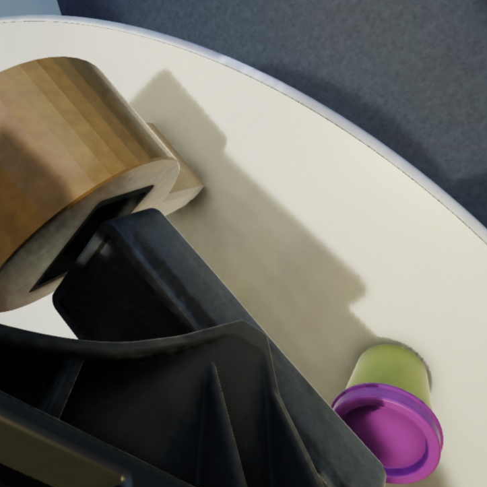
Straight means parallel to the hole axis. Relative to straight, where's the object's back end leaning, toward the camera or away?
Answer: It's leaning toward the camera.
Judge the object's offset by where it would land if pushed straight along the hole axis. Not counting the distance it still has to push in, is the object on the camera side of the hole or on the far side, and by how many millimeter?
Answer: On the camera side, 8 mm.
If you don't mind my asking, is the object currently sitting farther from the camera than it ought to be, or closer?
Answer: closer
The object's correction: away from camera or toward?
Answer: Away from the camera.
